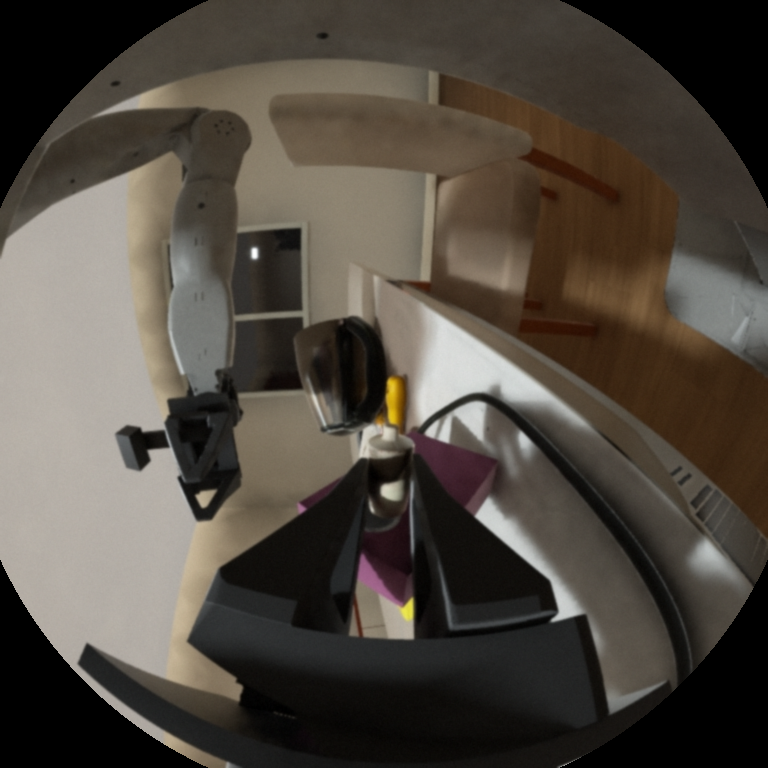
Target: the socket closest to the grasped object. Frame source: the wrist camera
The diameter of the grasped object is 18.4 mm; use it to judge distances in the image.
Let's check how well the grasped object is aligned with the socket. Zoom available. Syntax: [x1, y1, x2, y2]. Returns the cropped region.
[310, 390, 460, 540]
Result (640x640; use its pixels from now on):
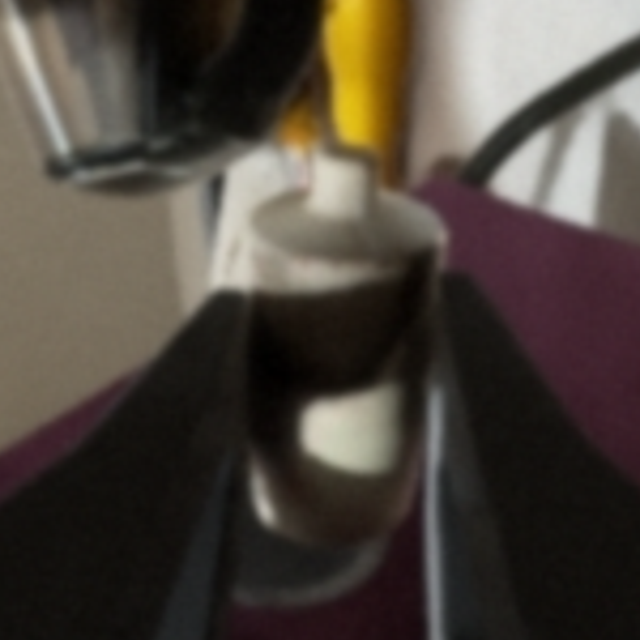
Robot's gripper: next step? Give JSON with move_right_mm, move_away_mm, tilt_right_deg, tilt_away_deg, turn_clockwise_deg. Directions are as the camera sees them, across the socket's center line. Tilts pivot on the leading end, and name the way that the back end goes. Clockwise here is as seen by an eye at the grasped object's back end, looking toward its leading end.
{"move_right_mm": -5.6, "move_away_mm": 0.4, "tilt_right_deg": -1, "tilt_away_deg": -7, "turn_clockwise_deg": 0}
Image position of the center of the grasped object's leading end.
(331, 504)
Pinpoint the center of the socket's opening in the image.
(276, 524)
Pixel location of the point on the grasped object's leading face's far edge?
(330, 460)
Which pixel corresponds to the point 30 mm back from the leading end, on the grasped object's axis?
(344, 241)
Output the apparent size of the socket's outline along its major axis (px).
187 px
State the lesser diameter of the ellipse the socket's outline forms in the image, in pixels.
127 px
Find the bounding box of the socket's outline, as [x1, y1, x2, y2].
[183, 464, 369, 591]
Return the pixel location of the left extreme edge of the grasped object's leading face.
(253, 502)
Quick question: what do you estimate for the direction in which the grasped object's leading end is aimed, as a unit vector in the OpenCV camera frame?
[-0.03, 0.98, 0.22]
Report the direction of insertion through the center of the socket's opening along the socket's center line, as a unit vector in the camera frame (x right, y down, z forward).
[-0.01, 0.94, 0.33]
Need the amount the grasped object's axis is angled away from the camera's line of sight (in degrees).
53.1 deg
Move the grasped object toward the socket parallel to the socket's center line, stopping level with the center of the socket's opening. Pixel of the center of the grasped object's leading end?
(331, 528)
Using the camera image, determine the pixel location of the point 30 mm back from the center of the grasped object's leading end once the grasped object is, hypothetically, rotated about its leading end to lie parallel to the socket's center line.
(339, 259)
